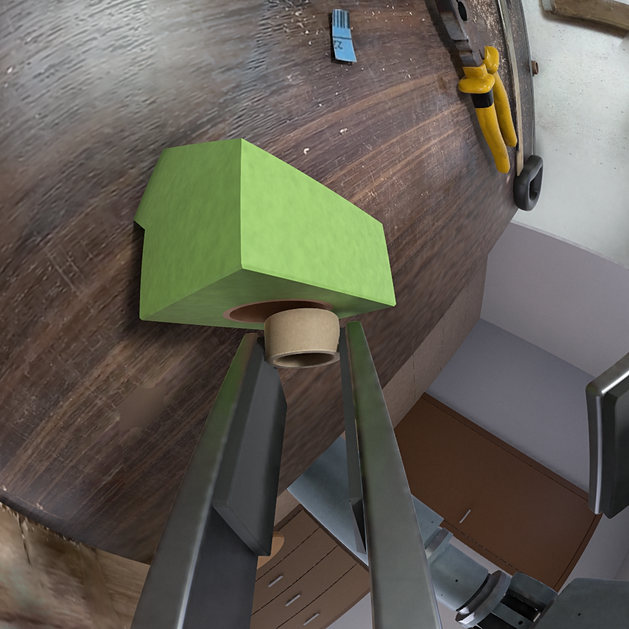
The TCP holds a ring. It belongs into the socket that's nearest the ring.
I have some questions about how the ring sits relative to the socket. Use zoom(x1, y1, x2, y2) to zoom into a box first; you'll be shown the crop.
zoom(170, 230, 390, 450)
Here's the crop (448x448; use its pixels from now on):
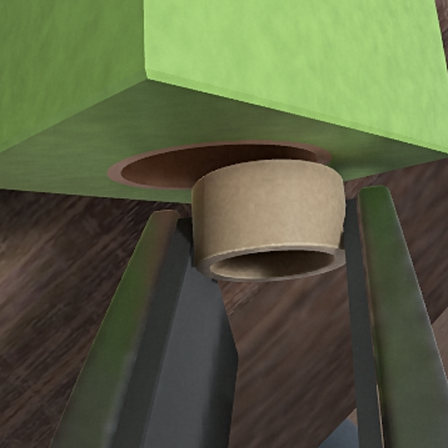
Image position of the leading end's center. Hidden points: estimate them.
(267, 187)
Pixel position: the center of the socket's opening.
(219, 169)
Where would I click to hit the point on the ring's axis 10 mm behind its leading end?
(272, 258)
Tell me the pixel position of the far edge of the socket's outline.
(224, 186)
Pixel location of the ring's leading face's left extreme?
(191, 192)
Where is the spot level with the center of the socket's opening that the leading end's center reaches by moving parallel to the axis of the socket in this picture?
(265, 171)
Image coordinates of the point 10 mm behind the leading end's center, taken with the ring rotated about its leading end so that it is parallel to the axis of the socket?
(273, 260)
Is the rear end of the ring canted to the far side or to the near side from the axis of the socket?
near side
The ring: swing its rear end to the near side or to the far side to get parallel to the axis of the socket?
far side
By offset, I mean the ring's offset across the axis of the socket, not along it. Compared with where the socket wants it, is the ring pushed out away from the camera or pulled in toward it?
Pushed out
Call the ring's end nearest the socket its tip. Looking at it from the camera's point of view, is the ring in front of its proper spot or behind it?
behind
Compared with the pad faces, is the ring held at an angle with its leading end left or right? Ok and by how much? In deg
0°
